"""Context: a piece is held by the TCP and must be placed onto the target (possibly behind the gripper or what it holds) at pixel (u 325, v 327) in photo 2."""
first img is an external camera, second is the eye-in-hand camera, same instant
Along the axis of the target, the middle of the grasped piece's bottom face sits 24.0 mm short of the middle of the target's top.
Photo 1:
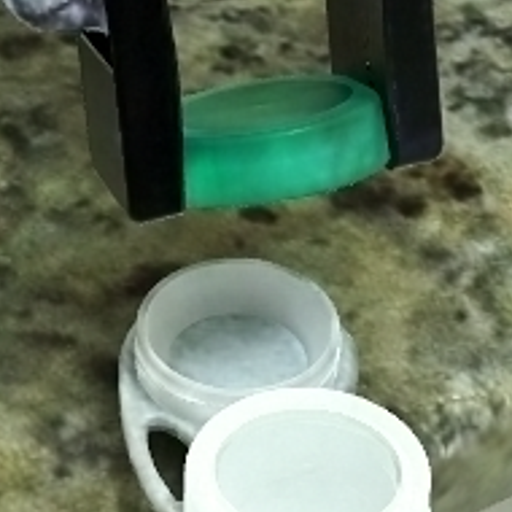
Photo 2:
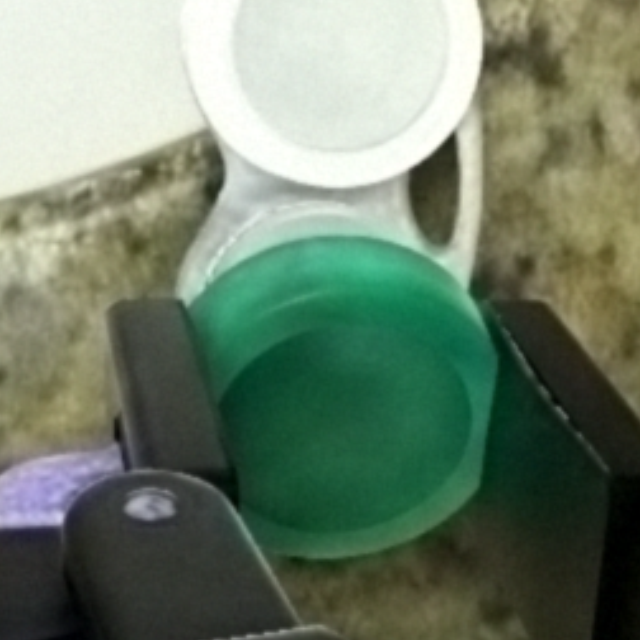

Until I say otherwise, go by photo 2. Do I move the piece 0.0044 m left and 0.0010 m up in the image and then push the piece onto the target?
Not yet. That move goes the wrong way. Swing the piece's back end 28° up in the image, pivoting on its leading end. Move the piece 0.0044 m right and 0.0010 m up in the image. Then slide it straight on.

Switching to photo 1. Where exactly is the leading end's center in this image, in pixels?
(271, 173)

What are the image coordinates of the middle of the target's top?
(237, 324)

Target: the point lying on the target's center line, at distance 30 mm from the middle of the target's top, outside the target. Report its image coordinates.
(241, 148)

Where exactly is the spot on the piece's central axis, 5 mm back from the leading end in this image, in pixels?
(265, 135)

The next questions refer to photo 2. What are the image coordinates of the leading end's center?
(323, 371)

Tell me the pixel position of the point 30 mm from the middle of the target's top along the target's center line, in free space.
(384, 370)

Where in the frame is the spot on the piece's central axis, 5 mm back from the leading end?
(333, 404)

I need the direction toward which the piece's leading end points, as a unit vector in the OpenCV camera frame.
[-0.04, -0.47, 0.88]

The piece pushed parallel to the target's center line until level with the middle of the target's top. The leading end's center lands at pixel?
(284, 337)

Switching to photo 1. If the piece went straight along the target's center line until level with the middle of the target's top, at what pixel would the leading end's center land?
(267, 312)

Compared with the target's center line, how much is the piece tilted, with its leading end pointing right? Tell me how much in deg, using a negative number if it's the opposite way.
10

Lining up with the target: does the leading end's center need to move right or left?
Left
